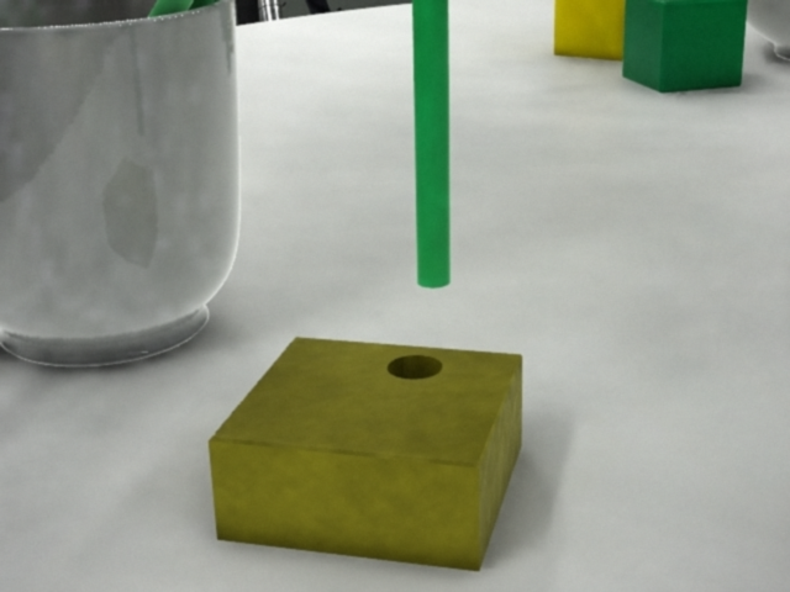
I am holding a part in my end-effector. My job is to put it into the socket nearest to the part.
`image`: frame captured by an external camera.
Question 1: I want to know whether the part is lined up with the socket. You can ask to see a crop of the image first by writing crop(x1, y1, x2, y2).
crop(310, 180, 590, 460)
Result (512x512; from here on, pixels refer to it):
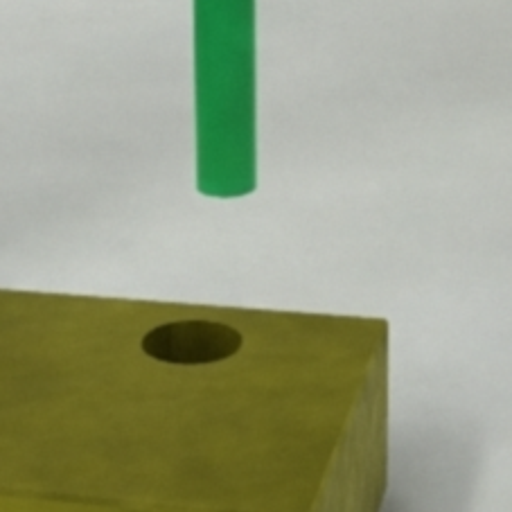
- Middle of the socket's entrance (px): (191, 341)
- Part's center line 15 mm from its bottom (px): (224, 69)
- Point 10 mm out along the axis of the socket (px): (190, 268)
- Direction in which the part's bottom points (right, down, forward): [0.03, 0.93, 0.37]
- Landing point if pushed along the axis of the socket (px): (228, 337)

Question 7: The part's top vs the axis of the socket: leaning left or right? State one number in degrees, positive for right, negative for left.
0

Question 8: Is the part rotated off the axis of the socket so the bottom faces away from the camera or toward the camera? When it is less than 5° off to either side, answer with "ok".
ok

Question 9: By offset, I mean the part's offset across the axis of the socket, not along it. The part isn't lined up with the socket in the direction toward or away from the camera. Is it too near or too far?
Too far

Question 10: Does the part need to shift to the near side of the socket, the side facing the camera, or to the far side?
near
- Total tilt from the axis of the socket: 1°
